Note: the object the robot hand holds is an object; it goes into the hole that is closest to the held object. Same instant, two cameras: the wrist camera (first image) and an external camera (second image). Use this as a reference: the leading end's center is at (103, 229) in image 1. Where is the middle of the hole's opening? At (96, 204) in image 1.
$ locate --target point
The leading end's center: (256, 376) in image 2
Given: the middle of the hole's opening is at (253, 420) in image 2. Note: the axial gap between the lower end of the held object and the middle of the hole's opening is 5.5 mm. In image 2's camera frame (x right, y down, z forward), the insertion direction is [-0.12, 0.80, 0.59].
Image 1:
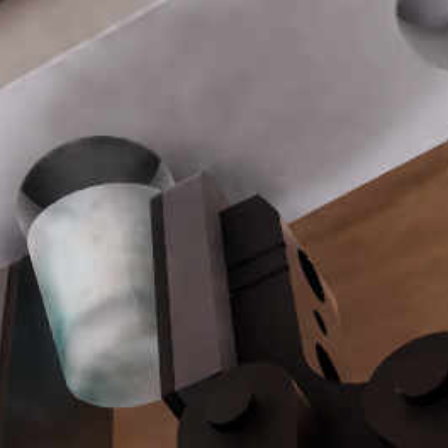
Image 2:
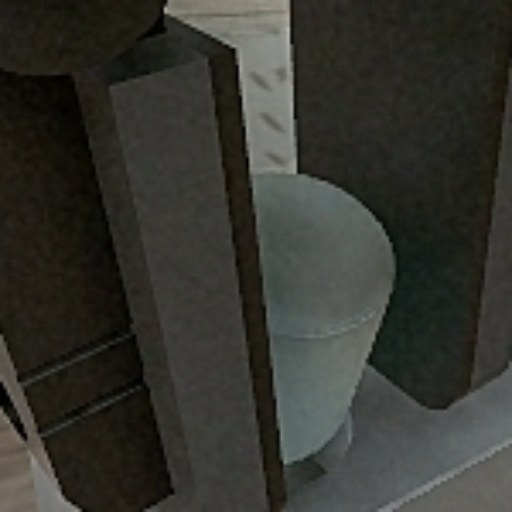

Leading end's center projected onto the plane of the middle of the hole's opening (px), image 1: (97, 204)
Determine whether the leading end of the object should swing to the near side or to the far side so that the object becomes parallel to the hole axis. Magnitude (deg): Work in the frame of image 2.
Near side, 20 degrees
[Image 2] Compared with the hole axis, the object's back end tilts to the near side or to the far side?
Near side
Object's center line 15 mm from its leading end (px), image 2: (284, 284)
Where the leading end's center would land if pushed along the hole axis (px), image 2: (254, 419)
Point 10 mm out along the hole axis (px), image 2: (256, 338)
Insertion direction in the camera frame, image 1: [-0.08, -0.49, 0.87]
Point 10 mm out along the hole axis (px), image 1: (106, 251)
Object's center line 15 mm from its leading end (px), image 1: (129, 336)
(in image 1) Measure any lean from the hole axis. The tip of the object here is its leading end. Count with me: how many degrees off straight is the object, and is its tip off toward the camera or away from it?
22 degrees, toward the camera.
